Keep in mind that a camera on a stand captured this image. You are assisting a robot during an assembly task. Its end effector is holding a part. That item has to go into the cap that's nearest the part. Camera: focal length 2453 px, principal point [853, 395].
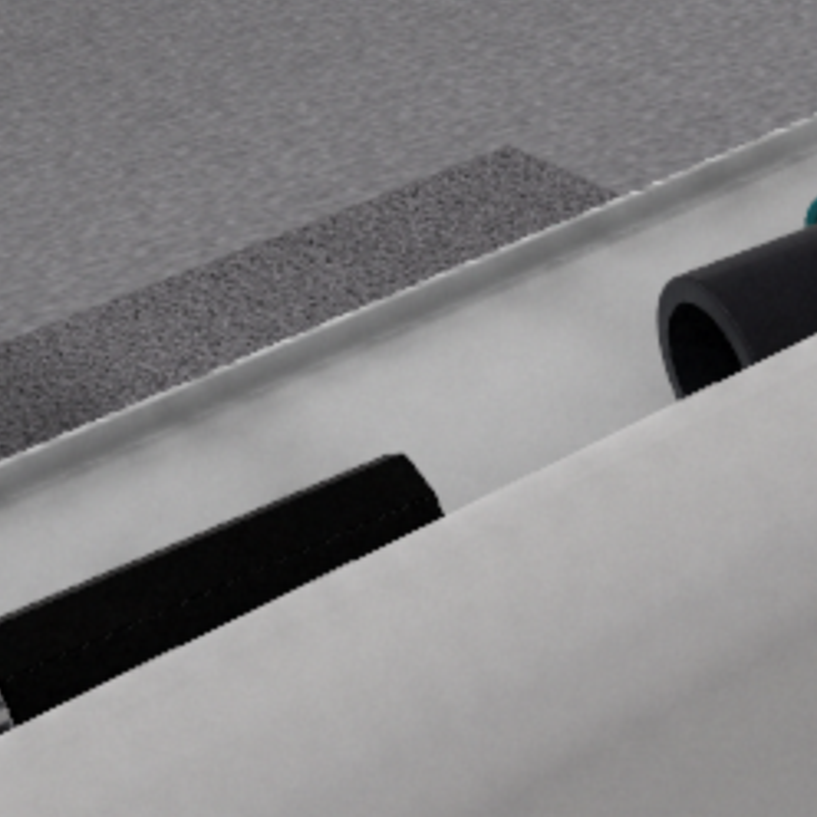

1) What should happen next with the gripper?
Shift the part 1.5 mm up in the image and 0.8 mm toward the camera. Then guide it straight in.
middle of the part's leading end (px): [422, 522]
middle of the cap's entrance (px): [715, 378]
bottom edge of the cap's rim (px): [748, 455]
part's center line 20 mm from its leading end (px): [207, 616]
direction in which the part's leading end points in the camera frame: [0.81, -0.37, 0.46]
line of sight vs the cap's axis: 67°
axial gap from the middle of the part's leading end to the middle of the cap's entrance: 30.2 mm
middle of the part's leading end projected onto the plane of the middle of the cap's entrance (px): [718, 395]
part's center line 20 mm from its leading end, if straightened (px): [205, 615]
